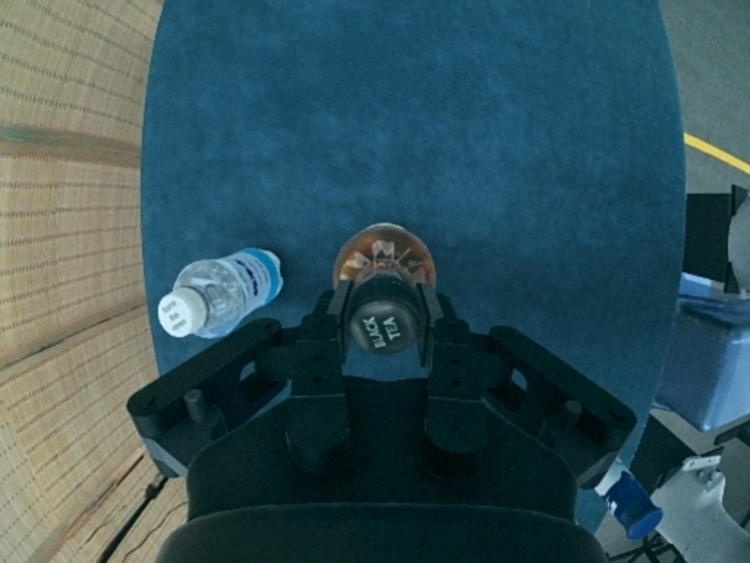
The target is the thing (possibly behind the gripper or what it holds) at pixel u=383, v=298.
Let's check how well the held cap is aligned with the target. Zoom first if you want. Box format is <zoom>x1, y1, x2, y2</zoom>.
<zoom>310, 240, 460, 390</zoom>
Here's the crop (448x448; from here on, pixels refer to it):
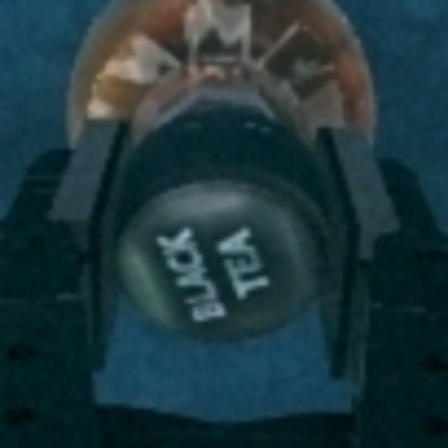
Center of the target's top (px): (219,174)
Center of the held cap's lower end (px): (222,196)
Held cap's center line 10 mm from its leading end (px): (222,239)
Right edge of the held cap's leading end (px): (326,197)
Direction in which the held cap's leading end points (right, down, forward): [0.03, -0.53, 0.85]
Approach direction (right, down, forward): [0.03, -0.18, 0.98]
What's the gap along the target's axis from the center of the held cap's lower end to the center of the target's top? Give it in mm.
Hard to tell from nearly end-on: probably 9 to 26 mm. A side view would settle it.
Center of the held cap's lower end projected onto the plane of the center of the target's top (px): (223,175)
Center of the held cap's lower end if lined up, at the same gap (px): (218,195)
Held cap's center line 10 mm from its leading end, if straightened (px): (222,215)
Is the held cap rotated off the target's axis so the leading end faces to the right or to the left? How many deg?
0°
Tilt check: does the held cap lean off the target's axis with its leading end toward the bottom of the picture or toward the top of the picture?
Up
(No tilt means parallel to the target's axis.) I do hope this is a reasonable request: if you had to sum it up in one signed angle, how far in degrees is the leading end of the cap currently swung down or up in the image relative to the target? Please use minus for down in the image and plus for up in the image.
+21°
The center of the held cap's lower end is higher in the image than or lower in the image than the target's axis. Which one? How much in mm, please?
0 mm
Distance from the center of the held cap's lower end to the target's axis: 1 mm
